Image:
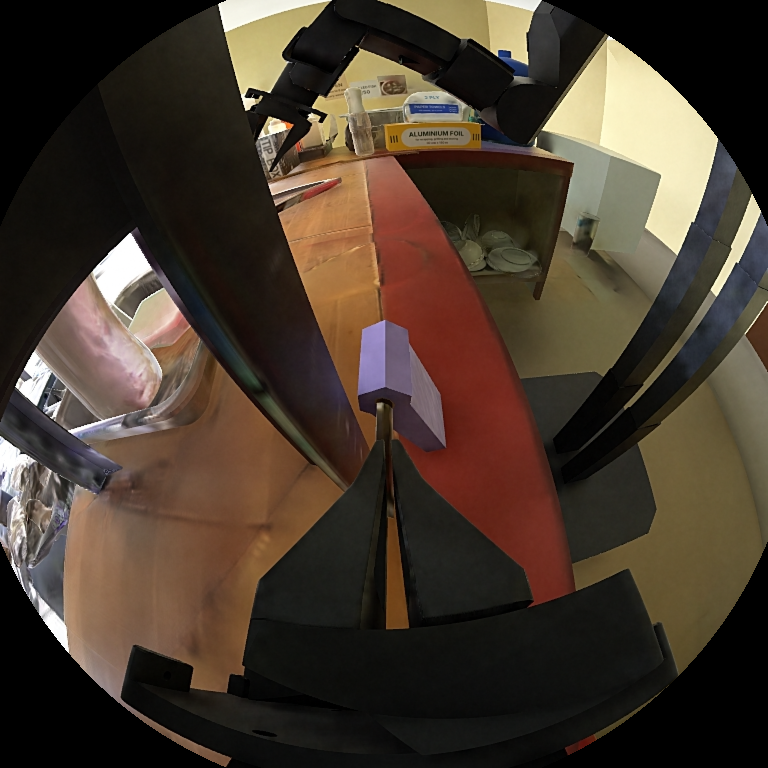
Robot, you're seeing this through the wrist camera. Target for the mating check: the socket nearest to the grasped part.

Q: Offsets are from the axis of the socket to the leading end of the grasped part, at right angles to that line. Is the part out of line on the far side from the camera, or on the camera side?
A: On the camera side, 2.1 mm.

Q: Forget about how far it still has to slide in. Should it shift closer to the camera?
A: No

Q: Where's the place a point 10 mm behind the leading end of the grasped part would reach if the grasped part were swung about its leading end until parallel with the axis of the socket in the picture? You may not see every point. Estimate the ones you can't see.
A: (384,426)

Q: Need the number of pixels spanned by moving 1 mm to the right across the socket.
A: 2.1

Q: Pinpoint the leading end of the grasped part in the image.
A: (384,406)

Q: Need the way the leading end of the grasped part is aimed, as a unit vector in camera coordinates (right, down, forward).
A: [0.00, -0.80, 0.60]

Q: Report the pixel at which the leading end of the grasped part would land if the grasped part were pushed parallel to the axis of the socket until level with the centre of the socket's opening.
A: (384,401)

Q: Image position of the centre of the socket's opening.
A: (384,403)

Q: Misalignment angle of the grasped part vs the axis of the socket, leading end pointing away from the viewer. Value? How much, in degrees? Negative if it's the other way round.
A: 2

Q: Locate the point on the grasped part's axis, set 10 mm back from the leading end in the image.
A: (384,425)

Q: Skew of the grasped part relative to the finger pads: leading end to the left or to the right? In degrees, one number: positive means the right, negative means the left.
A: 2
